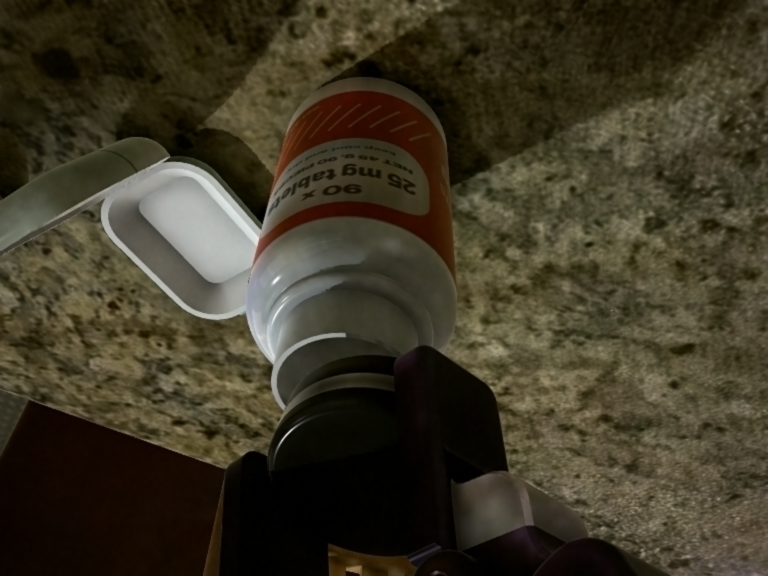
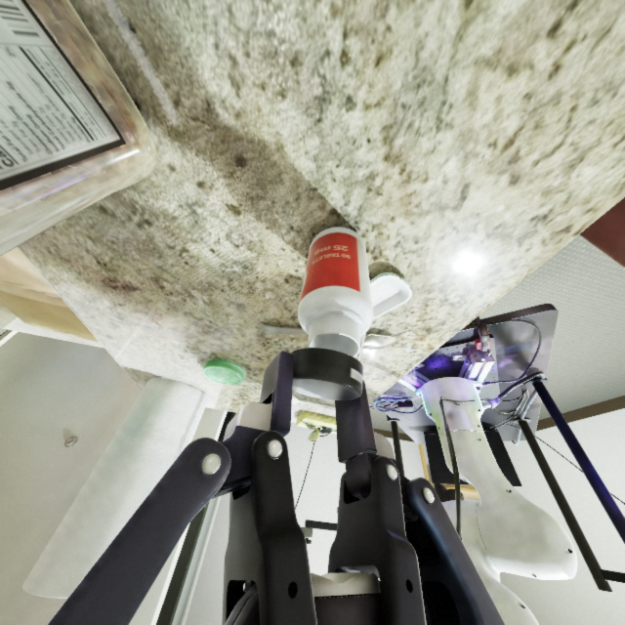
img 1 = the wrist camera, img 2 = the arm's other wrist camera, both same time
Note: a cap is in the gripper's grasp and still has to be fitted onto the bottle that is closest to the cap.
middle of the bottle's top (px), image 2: (333, 348)
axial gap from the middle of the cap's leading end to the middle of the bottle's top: 15 mm

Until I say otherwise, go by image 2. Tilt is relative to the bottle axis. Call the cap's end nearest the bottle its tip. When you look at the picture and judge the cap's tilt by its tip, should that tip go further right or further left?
The tip should go further left.
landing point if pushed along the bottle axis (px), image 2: (326, 340)
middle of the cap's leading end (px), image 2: (324, 363)
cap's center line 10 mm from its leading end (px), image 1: (374, 470)
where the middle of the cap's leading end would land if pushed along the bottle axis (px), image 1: (385, 380)
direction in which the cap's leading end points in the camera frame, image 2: [0.16, -0.83, 0.53]
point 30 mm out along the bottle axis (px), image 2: (331, 397)

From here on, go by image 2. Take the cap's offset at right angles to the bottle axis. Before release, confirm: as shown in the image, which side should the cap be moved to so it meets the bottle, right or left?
Right

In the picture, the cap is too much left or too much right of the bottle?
Too much left
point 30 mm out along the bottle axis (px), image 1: (334, 504)

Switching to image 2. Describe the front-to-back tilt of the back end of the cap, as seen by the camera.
Leaning away from the camera

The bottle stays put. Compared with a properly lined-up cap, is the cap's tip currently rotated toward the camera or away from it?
The tip is rotated 9° toward the camera.
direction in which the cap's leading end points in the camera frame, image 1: [0.17, -0.53, 0.83]
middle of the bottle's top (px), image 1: (345, 387)

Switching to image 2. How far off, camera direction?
8 mm too close to the camera.

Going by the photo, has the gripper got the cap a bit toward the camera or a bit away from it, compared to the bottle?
A bit toward the camera, 8 mm.
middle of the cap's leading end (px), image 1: (383, 434)
